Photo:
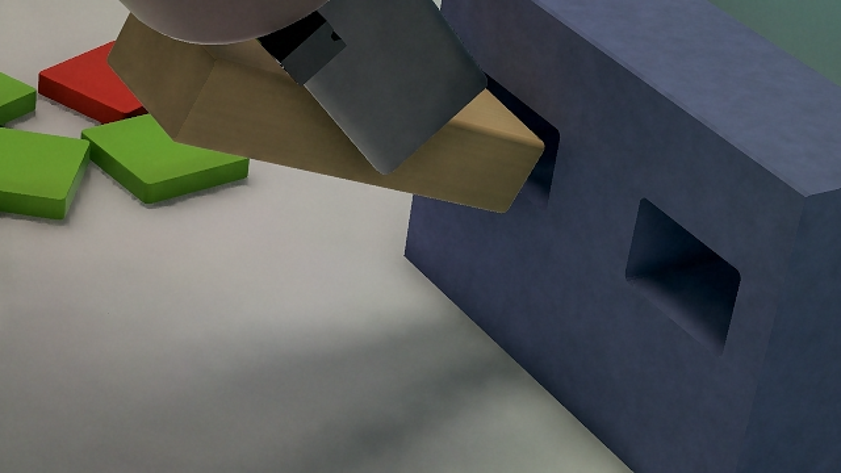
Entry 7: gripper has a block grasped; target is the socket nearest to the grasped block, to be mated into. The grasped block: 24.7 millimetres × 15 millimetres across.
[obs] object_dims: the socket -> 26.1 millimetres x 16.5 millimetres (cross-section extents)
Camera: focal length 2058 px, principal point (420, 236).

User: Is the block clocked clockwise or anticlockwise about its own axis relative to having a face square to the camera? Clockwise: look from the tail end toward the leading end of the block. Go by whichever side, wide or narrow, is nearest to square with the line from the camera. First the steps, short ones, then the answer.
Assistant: Across its leading end, its midline runs from (469, 178) to (510, 108)
Square to the camera, that would run from (479, 184) to (499, 103)
So it's rolled about 22° clockwise
So: Clockwise
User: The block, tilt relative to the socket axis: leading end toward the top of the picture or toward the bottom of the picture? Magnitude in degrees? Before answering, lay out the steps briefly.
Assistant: Leading end at (489, 144)
50 mm back along its center line: (280, 91)
If it were straight, that would be at (241, 189)
The difference has a component of 88.2 px toward the top of the picture
At about 6.13 px/mm, that's 88.2 / 6.13 = 14.4 mm
Its tail end leans asin(14.4 / 50) = 17° that way, so its leading end points toward the bottom of the picture
So: Down, 17°
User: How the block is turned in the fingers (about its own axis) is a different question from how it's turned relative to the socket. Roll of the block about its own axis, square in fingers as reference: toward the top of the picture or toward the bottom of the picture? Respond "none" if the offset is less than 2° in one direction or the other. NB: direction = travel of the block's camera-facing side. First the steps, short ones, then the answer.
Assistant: Across its leading end, its midline runs from (469, 178) to (510, 108)
Square in the fingers, that would run from (468, 178) to (510, 109)
So it's rolled about 0°
So: none
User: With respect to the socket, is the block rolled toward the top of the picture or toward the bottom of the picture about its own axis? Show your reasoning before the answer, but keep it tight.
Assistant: Across its leading end, its midline runs from (469, 178) to (510, 108)
Matched to the socket, that would run from (471, 180) to (508, 107)
So it's rolled about 5° toward the bottom of the picture
So: Down
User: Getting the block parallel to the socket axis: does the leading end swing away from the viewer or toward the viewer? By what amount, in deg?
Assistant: Toward, 15°
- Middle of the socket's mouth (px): (511, 139)
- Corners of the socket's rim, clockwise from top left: (478, 67), (561, 131), (545, 214), (465, 146)
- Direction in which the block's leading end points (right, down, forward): [0.70, 0.14, 0.70]
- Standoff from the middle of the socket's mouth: 4.7 mm
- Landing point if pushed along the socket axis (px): (510, 140)
